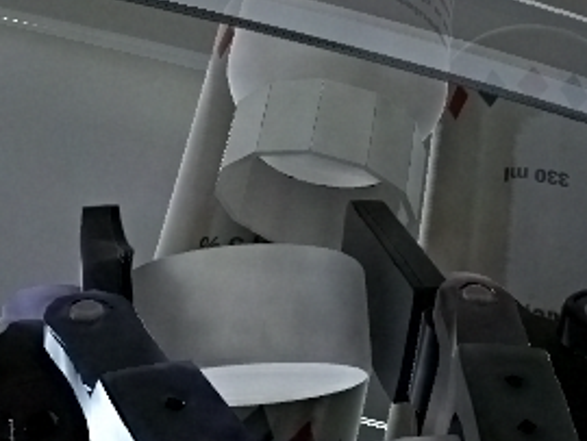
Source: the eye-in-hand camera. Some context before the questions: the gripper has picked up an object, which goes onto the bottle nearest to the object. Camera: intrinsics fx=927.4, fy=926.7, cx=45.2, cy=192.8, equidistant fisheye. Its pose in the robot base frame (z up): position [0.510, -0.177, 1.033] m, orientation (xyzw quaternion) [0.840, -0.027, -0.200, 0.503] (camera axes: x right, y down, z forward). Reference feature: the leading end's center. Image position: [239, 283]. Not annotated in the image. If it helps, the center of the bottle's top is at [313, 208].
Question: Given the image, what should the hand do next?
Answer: Tilt the object's rear end 17° left and 6° towards the camera, pivoting on its leading end. Shift the object 10 mm right. Then guide it straight on.
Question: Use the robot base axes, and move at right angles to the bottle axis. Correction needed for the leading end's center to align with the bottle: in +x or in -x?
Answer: +x
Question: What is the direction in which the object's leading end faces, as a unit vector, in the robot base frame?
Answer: [-0.28, 0.14, -0.95]
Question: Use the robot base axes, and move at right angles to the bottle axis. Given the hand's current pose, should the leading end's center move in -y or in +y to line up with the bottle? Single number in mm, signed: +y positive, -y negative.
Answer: -1
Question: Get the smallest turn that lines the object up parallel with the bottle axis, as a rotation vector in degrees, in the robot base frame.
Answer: [-8, -16, 0]
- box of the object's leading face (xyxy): [114, 242, 363, 315]
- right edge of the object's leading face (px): [362, 275]
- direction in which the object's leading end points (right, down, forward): [0.00, -0.93, 0.37]
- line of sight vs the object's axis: 74°
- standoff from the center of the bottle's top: 18 mm
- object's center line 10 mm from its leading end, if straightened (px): [225, 335]
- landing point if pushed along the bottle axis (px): [260, 196]
